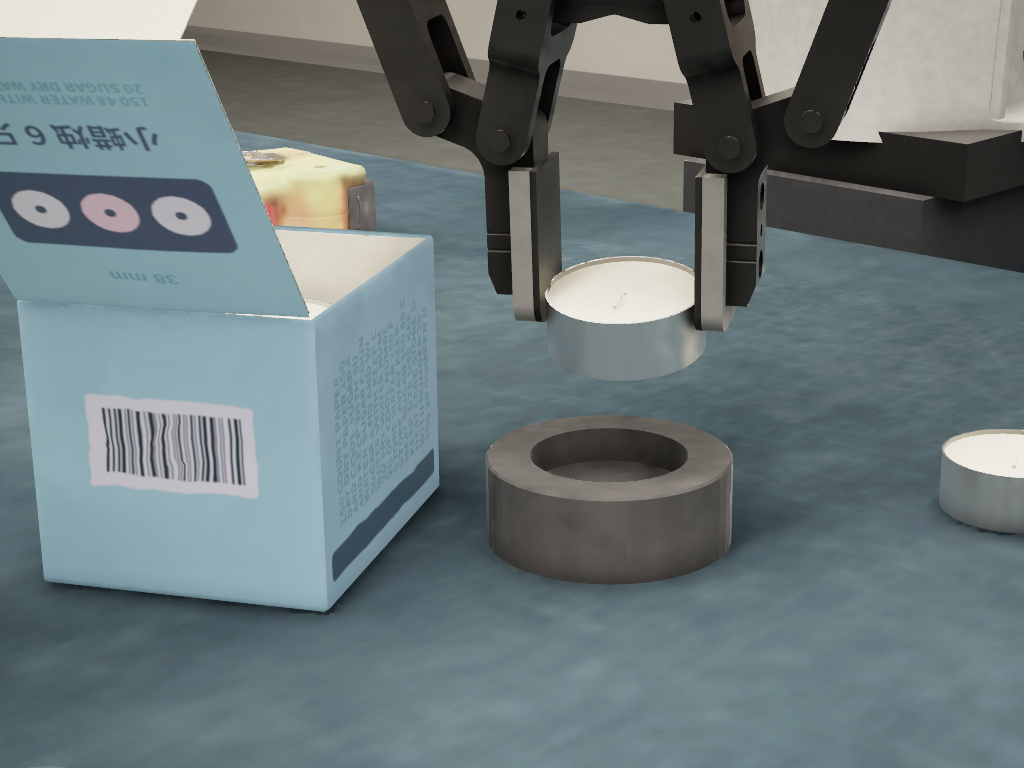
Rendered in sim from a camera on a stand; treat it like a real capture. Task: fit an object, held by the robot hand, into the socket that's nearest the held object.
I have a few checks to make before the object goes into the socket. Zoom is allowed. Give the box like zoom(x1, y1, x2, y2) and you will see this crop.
zoom(430, 210, 830, 610)
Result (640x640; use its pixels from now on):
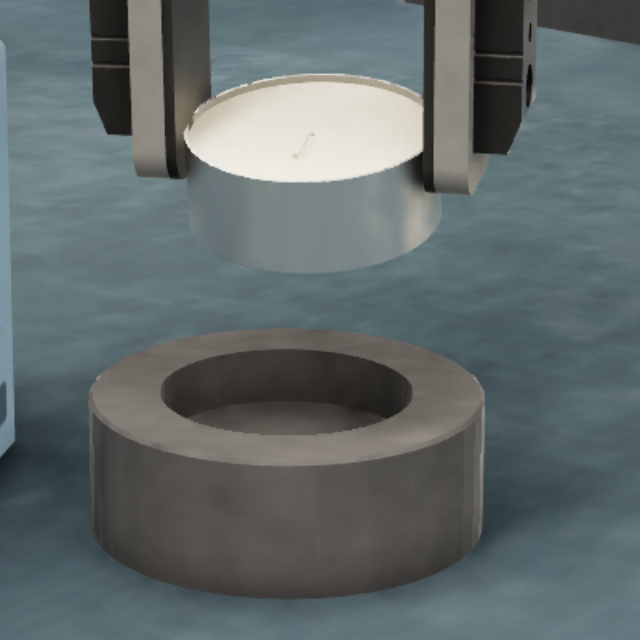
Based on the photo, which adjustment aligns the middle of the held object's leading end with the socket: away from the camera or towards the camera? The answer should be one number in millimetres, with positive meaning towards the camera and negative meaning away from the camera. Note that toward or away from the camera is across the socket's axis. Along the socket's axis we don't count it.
-11
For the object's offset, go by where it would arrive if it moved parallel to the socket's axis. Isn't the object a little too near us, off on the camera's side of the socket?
Yes
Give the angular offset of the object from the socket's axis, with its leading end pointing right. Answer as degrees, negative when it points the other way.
2.4
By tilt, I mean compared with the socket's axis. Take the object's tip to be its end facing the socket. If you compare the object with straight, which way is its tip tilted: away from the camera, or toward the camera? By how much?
Away from the camera, 10.0 degrees
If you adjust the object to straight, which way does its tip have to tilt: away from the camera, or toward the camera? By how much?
Toward the camera, 10.0 degrees
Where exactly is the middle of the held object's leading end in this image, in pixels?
[315, 216]
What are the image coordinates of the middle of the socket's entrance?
[286, 390]
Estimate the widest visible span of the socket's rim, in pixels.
253
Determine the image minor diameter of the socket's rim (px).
86
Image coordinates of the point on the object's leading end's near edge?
[316, 275]
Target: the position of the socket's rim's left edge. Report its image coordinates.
[159, 389]
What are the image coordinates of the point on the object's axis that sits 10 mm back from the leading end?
[312, 156]
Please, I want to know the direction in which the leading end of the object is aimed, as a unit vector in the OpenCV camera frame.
[0.06, 0.88, 0.46]
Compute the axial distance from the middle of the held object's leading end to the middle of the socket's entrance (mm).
32
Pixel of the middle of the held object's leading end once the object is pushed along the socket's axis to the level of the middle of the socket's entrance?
[314, 414]
